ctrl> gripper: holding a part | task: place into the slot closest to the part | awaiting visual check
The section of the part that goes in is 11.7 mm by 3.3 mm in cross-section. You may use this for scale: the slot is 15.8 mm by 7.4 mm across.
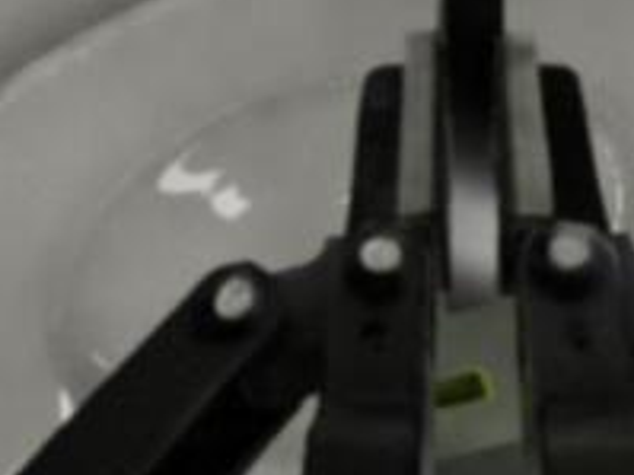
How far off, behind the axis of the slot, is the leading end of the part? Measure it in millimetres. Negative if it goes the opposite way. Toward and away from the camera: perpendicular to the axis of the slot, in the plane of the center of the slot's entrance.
0.0
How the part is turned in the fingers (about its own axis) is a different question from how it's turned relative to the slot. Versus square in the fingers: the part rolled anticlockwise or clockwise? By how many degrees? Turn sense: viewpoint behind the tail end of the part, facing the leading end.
14 degrees anticlockwise
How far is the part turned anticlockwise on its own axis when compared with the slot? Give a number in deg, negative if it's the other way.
-2
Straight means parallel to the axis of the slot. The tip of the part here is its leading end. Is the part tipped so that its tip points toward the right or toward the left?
Its tip points toward the right.
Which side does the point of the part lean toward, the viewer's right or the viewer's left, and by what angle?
The viewer's right, 7°
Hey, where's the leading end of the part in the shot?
[468, 303]
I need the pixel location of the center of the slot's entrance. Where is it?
[452, 390]
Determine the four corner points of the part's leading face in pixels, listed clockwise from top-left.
[442, 303], [491, 292], [495, 304], [445, 315]
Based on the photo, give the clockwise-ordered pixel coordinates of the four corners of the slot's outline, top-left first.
[416, 383], [478, 370], [487, 398], [425, 412]
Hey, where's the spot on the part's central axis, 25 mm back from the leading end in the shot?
[469, 228]
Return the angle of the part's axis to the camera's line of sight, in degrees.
35
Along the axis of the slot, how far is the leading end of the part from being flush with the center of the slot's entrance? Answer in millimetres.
34.4 mm
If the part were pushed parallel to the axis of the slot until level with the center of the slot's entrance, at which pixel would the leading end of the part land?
[451, 390]
